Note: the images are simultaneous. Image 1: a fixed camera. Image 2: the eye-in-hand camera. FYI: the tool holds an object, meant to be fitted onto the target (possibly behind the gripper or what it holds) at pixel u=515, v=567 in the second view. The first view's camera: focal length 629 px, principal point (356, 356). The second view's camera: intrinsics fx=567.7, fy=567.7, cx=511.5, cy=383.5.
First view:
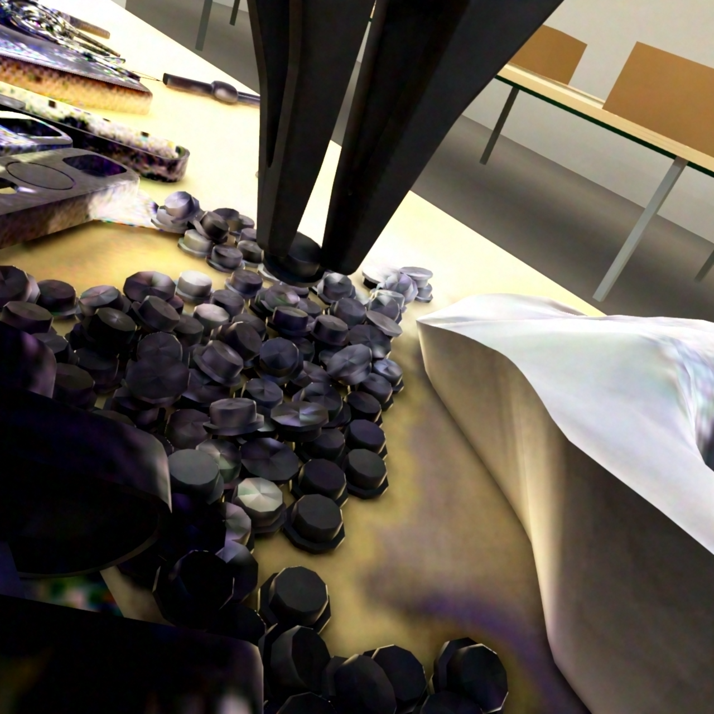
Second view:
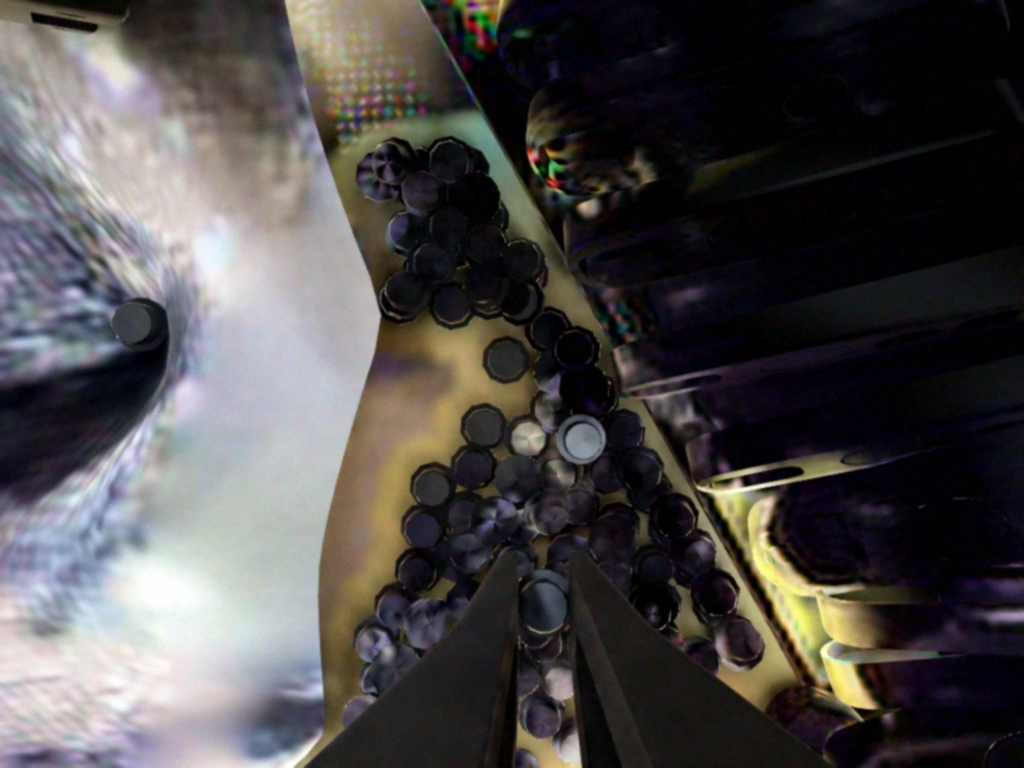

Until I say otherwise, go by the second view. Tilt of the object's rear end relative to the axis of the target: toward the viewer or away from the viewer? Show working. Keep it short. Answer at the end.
If it were straight, the object would be seen about 23° from end-on
It's seen about 10° from end-on
Its rear end leans 23 - 10 = 13° toward the viewer, so its leading end points away from the viewer
=> toward
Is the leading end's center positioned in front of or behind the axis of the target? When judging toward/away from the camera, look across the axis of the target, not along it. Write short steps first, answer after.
The second view: leading end at (542, 602), target at (515, 567)
The first view: leading end at (292, 265), target at (264, 388)
Let g be the gap along the axis, d the offset away from the second view's camera, and s the offset to the right in the second view
s ≈ 4.9 mm
In the second view it looks 7.4 mm out along the axis: 0.34 g + 0.94 d - 0.04 s = 7.4
In the first view it looks 25.5 mm out along the axis: 0.82 g + 0.52 d - 0.23 s = 25.5
Solving: g = 35.5 mm, d = -4.8 mm
=> in front
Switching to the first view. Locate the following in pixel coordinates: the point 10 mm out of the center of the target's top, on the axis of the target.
(275, 354)
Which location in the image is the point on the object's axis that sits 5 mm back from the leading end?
(301, 246)
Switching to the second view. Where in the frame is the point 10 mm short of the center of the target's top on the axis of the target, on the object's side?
(517, 581)
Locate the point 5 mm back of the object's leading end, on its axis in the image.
(543, 607)
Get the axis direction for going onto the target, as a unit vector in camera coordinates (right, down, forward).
[-0.04, -0.03, 1.00]
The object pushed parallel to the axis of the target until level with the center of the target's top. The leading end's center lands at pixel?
(530, 547)
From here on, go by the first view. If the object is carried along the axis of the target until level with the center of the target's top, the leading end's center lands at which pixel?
(248, 400)
